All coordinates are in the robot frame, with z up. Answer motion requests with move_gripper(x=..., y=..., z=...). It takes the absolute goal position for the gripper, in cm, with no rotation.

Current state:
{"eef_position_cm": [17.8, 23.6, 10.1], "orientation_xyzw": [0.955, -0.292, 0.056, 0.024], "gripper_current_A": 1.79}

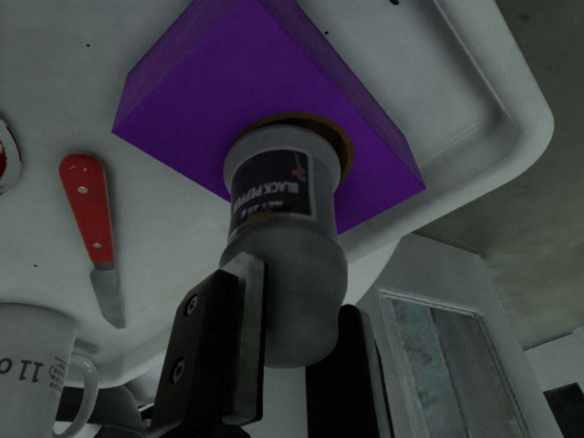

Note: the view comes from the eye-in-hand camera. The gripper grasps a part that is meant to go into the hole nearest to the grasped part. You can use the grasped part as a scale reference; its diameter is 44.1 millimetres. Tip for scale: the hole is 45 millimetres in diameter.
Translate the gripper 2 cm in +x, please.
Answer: move_gripper(x=19.8, y=23.6, z=10.1)
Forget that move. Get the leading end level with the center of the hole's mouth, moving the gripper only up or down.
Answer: move_gripper(x=17.8, y=23.6, z=9.7)
